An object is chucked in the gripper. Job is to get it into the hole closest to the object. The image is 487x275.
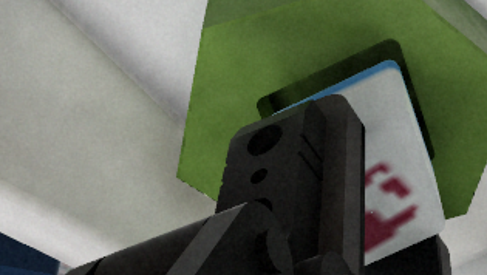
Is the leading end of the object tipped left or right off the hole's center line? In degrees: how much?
1° left
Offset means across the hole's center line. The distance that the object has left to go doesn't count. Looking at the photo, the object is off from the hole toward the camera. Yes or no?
No
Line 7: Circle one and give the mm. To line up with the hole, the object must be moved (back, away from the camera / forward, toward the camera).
Forward, toward the camera, 2 mm
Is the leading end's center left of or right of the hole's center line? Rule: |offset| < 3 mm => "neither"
neither
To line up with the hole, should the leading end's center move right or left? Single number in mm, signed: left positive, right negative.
0
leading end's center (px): (347, 143)
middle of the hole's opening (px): (346, 131)
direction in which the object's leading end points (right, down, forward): [-0.11, -0.48, 0.87]
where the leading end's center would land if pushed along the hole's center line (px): (347, 139)
